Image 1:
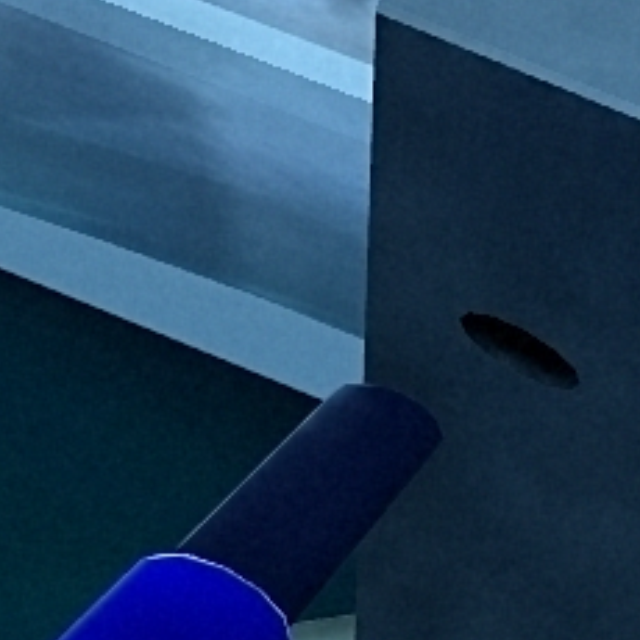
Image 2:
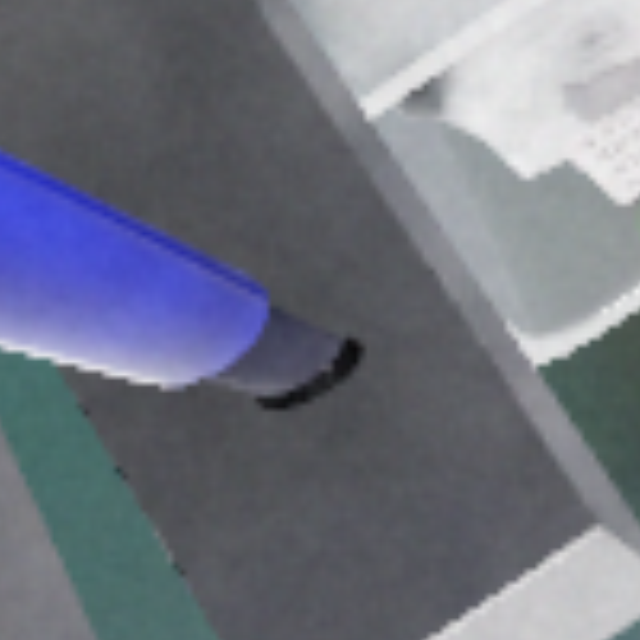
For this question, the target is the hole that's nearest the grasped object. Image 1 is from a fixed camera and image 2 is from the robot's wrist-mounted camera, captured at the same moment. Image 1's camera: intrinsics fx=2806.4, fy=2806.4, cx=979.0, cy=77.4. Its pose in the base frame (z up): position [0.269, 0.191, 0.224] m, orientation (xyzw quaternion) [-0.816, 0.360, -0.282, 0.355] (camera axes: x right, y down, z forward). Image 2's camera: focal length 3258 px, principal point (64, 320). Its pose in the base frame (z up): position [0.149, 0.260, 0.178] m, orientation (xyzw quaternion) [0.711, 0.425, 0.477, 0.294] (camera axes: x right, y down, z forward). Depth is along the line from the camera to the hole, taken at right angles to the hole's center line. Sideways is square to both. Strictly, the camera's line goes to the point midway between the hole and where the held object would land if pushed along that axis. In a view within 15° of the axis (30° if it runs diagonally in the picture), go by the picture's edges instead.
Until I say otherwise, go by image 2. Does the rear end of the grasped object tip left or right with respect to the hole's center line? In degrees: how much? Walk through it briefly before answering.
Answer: Leading end at (308, 369)
30 mm back along its center line: (147, 310)
If it were straight, that would be at (161, 266)
The difference has a component of 15.1 px left
At about 15.75 px/mm, that's 15.1 / 15.75 = 1.0 mm
Its rear end leans asin(1.0 / 30) = 2° that way, so its leading end points right
Final answer: Left, 2°
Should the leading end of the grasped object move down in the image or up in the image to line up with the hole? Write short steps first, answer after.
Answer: Leading end at (308, 369), hole at (308, 374)
Gap along the axis ≈ 10.2 mm
Pushed straight in, it lands at (350, 399)
Its miss has a component of 28.2 px down in the image
Scale that way ≈ 13.66 px/mm
Offset = 28.2 / 13.66 = 2.1 mm
Final answer: Up
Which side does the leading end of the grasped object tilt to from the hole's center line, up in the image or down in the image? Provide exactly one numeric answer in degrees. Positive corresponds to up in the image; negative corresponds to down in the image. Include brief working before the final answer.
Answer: Leading end at (308, 369)
30 mm back along its center line: (147, 310)
If it were straight, that would be at (161, 266)
The difference has a component of 42.4 px down in the image
At about 16.14 px/mm, that's 42.4 / 16.14 = 2.6 mm
Its rear end leans asin(2.6 / 30) = 5° that way, so its leading end points up in the image
Final answer: 5
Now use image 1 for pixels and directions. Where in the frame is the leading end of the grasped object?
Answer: (407, 394)
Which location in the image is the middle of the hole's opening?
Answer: (519, 351)
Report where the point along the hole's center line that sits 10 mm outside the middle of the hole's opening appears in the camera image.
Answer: (430, 444)
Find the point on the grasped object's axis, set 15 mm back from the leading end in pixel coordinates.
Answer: (270, 545)
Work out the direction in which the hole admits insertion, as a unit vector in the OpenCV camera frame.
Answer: [0.41, -0.48, 0.78]
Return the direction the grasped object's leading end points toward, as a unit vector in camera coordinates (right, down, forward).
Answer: [0.33, -0.46, 0.83]
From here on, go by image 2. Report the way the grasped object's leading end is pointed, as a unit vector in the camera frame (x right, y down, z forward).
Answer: [0.39, 0.13, 0.91]
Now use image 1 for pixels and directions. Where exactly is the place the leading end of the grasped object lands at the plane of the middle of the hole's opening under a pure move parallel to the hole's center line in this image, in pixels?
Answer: (500, 301)
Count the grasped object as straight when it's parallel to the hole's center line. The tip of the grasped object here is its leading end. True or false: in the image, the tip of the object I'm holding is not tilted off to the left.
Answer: False
